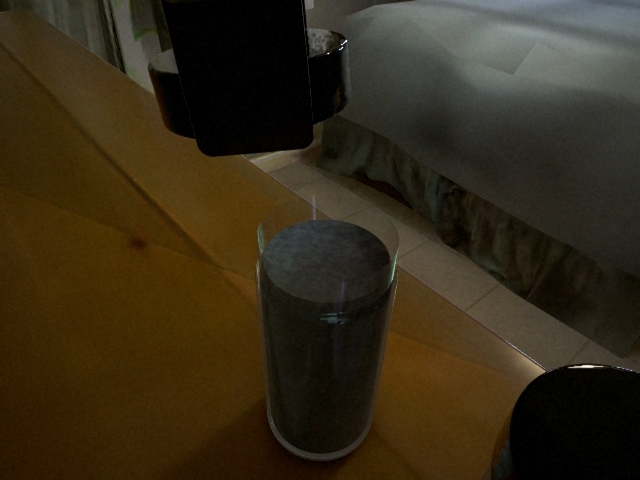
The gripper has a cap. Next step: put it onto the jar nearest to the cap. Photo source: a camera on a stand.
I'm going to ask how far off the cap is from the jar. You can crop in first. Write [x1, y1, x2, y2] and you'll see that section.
[110, 0, 500, 390]
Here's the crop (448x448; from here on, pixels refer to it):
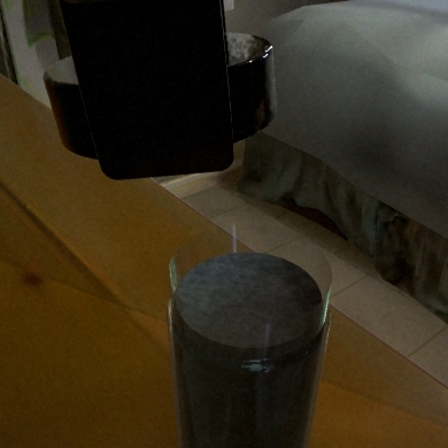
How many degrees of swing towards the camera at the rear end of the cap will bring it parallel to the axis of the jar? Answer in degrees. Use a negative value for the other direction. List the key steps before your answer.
If it were straight, the cap would be seen about 69° from end-on
It's seen about 73° from end-on
Its rear end leans 73 - 69 = 4° farther from the camera, so its leading end points closer to the camera
=> 4
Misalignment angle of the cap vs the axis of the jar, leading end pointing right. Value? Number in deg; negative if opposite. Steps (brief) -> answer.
Leading end at [170, 120]
10 mm back along its center line: [161, 70]
If it were straight, that would be at [167, 71]
The difference has a component of 5.8 px left
At about 5.1 px/mm, that's 5.8 / 5.1 = 1.1 mm
Its rear end leans asin(1.1 / 10) = 6° that way, so its leading end points right
=> 6
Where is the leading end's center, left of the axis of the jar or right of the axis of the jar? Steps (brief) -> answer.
Leading end at [170, 120], jar at [249, 294]
Gap along the axis ≈ 41.9 mm
Pushed straight on, it lands at [180, 277]
Its miss has a component of 68.5 px left
Scale that way ≈ 3.92 px/mm
Offset = 68.5 / 3.92 = 17.5 mm
=> Left
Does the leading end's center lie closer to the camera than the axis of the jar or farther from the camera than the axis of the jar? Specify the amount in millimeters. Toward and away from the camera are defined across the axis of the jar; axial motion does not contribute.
Farther, 7.2 mm
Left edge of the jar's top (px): [175, 295]
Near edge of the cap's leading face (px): [160, 160]
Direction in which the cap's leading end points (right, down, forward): [0.09, 0.82, 0.56]
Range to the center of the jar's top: 12.8 cm
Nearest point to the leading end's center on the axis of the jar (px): [256, 134]
